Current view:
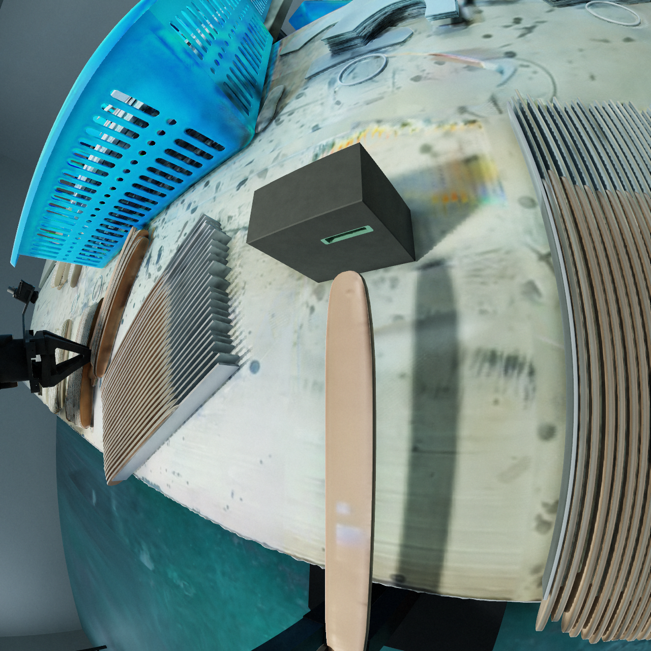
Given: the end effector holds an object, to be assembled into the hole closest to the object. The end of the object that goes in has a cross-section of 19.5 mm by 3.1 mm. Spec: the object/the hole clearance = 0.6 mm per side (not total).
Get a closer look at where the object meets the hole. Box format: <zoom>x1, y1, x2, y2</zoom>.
<zoom>220, 120, 510, 410</zoom>
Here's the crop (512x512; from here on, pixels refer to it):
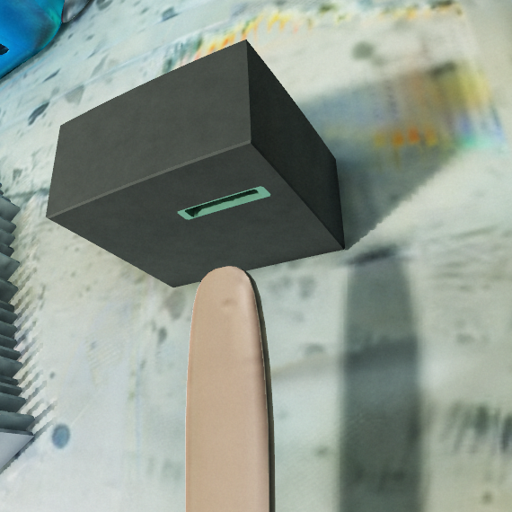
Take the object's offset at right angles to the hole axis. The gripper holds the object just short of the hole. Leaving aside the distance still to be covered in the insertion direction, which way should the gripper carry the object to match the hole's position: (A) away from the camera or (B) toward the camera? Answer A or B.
B
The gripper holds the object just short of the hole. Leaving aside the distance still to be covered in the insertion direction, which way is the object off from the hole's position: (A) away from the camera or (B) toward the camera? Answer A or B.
A
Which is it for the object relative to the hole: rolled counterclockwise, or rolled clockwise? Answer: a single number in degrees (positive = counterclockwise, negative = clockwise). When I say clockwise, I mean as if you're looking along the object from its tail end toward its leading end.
-2
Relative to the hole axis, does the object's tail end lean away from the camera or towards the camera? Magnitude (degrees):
3 deg away
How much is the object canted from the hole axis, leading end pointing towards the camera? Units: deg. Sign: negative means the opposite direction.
3
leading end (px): (225, 269)
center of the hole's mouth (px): (222, 203)
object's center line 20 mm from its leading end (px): (227, 350)
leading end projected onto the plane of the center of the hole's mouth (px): (225, 208)
